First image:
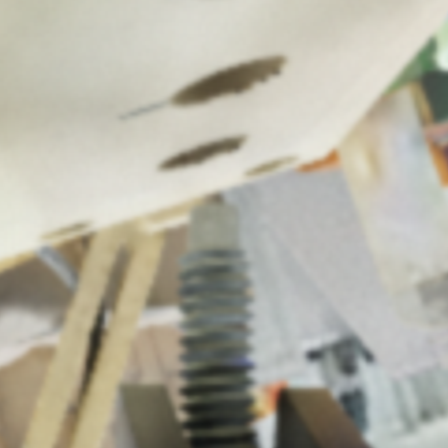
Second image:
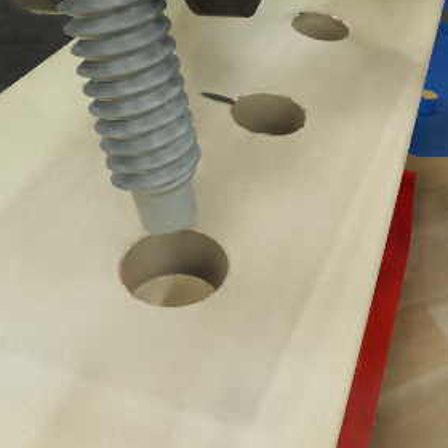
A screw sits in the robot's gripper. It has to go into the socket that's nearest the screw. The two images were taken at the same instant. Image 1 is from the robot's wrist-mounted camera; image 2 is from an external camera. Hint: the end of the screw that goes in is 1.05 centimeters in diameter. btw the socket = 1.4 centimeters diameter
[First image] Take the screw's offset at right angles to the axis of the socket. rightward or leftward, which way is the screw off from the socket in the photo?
leftward

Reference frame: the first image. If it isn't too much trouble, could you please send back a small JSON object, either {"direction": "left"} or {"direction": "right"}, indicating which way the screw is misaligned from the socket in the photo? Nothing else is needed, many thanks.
{"direction": "left"}

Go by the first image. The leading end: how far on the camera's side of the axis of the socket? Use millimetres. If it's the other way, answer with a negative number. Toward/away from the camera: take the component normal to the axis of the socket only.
0.2

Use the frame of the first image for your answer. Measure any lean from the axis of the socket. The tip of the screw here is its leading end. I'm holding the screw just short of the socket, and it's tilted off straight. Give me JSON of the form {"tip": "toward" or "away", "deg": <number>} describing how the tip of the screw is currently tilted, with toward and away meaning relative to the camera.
{"tip": "away", "deg": 7}

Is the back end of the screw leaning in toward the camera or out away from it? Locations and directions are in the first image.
toward
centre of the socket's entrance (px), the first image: (203, 154)
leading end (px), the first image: (214, 207)
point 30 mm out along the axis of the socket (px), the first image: (266, 347)
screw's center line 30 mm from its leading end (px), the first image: (218, 411)
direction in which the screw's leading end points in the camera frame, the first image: [0.01, -0.99, 0.17]
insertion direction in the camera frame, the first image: [-0.29, -0.95, 0.11]
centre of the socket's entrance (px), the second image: (176, 264)
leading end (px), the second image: (171, 219)
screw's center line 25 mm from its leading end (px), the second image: (122, 39)
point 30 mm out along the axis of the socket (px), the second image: (183, 82)
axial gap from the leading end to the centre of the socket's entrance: 8.1 mm
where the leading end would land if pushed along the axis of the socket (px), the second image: (170, 261)
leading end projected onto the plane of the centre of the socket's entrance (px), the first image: (197, 155)
